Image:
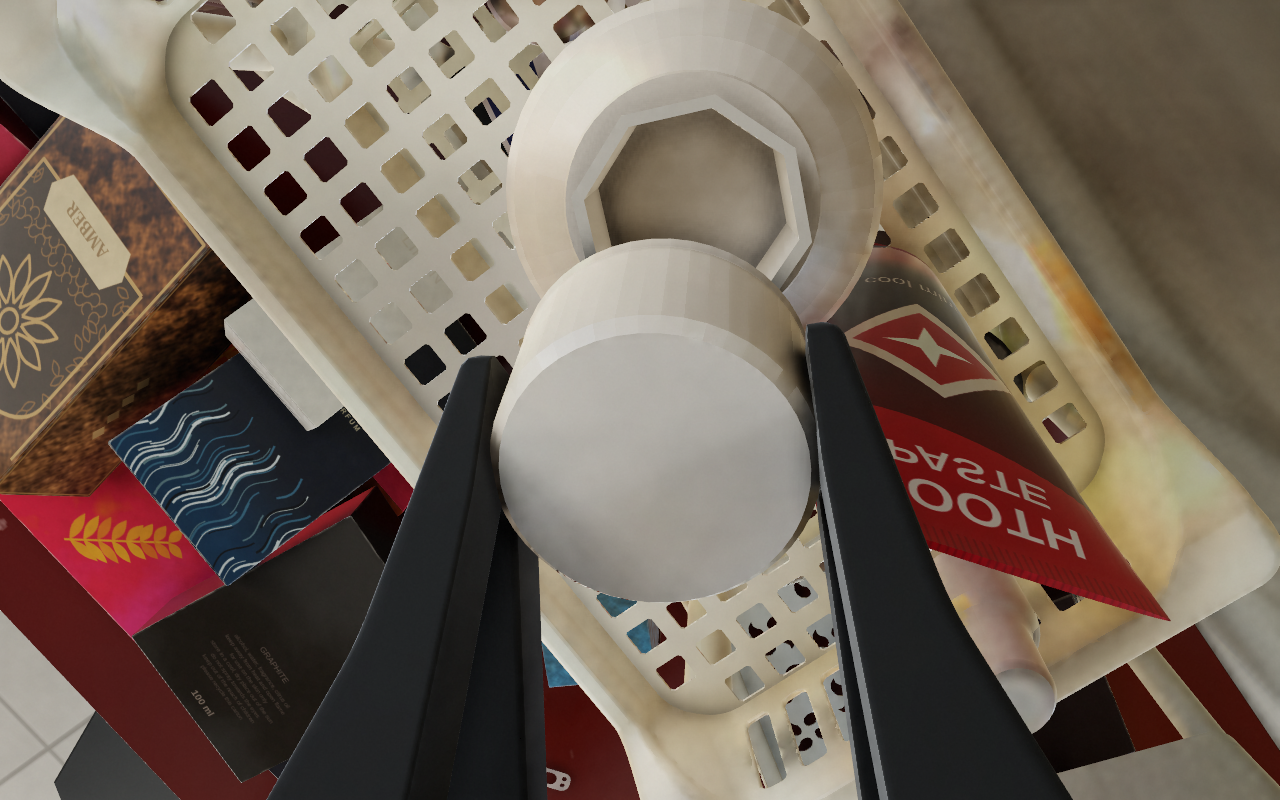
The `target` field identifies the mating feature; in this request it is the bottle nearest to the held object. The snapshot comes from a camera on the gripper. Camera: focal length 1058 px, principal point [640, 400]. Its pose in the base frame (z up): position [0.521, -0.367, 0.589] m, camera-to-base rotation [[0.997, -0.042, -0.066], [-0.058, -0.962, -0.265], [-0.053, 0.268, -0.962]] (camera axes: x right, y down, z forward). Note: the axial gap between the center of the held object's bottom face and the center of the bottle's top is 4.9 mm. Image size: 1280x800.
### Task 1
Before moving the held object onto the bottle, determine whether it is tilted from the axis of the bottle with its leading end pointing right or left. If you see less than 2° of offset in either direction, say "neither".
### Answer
neither
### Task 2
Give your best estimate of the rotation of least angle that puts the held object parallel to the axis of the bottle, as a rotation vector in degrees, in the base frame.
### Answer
[-11, 2, 0]
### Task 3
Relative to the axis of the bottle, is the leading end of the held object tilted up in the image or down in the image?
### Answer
Up
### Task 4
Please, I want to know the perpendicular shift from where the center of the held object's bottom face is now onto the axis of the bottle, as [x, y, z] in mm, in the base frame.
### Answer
[3.9, 17.8, 0.0]
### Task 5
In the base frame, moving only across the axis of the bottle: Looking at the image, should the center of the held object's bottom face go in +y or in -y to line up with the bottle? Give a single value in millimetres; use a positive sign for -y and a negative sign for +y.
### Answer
-17.8
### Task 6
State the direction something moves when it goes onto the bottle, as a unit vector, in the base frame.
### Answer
[0.00, 0.00, -1.00]
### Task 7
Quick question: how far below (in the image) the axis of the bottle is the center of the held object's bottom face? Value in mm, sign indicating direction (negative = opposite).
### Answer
18.0
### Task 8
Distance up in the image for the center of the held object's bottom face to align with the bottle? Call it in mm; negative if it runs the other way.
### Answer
18.0
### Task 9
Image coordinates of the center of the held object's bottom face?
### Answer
[664, 378]
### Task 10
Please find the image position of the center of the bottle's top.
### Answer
[691, 220]
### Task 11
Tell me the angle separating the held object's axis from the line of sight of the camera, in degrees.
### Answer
26°
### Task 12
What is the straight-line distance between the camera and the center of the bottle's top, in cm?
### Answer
12.6 cm
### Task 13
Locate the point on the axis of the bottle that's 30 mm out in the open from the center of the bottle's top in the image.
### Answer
[689, 255]
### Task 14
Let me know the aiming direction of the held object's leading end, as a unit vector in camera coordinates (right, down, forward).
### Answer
[0.07, -0.45, 0.89]
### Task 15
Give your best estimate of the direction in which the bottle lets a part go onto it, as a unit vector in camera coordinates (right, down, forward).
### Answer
[0.05, -0.27, 0.96]
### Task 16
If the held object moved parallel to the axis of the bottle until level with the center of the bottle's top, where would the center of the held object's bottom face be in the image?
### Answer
[666, 368]
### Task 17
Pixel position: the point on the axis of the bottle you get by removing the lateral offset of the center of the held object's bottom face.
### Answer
[691, 224]
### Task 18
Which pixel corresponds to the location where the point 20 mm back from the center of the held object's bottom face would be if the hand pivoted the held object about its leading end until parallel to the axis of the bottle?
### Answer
[658, 429]
